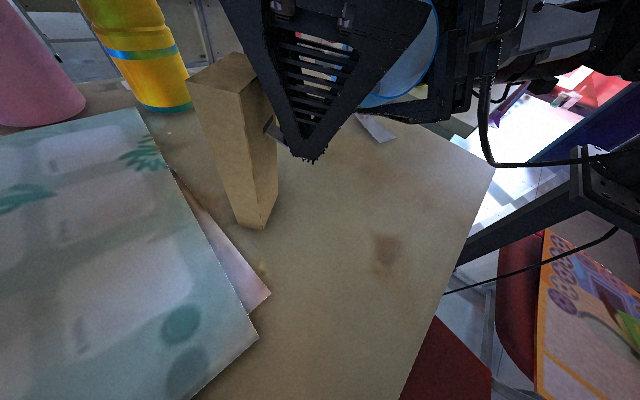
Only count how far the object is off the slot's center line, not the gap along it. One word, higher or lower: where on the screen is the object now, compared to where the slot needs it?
lower
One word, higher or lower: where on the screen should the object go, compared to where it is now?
higher
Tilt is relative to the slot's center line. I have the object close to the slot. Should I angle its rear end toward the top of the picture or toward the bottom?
Top
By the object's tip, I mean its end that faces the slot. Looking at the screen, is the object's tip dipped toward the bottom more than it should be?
No
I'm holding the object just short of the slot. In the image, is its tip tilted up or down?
Up
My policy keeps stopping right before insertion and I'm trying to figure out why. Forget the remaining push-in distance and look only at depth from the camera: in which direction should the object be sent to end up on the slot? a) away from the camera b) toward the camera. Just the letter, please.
a
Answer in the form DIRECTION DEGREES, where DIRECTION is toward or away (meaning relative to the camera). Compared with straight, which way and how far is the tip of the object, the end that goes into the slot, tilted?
toward 11
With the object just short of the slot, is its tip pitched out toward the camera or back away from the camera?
Out toward the camera
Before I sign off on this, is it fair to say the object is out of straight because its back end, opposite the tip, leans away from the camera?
Yes
